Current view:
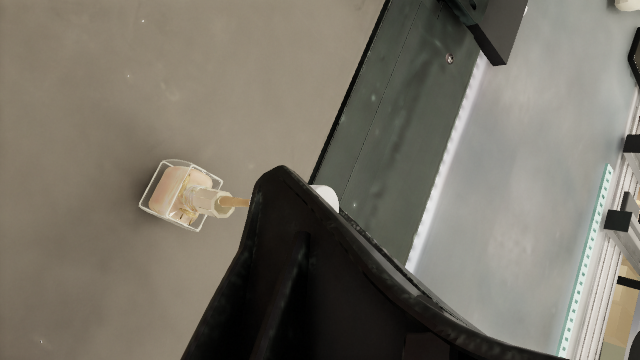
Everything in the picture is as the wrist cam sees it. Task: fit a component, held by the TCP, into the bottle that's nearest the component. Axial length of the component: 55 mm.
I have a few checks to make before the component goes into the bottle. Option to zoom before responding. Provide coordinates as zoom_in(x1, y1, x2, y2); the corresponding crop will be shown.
zoom_in(170, 150, 270, 250)
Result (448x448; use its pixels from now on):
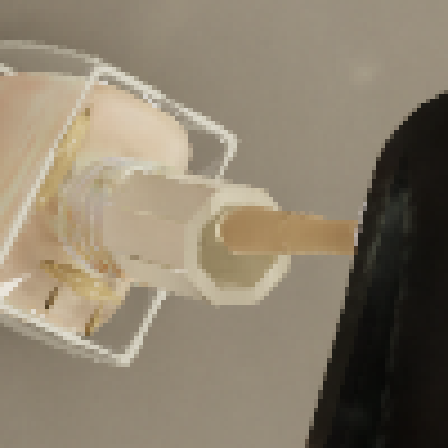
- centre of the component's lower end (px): [224, 227]
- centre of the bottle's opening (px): [238, 246]
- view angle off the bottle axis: 28°
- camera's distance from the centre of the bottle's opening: 18.3 cm
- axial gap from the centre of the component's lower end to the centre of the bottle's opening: 2 mm
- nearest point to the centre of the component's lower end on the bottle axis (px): [249, 249]
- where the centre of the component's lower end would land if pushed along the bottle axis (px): [213, 224]
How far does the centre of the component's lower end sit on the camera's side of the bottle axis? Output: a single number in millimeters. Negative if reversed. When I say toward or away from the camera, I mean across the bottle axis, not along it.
+3
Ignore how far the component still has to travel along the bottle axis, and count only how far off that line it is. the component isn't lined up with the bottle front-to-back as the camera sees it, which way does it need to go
back, away from the camera
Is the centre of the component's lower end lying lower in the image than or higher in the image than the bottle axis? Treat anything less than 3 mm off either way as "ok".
ok
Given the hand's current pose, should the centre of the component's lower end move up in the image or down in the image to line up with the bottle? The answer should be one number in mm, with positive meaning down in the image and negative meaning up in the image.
+1
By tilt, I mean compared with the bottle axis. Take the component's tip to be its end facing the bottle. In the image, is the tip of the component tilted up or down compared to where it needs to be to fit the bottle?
down
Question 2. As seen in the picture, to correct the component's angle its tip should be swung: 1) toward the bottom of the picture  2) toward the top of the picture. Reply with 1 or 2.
2
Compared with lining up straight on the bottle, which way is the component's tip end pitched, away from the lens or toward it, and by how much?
Toward the lens, 8°
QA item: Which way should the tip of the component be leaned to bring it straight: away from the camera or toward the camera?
The tip should be leaned 8° away from the camera.
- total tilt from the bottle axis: 9°
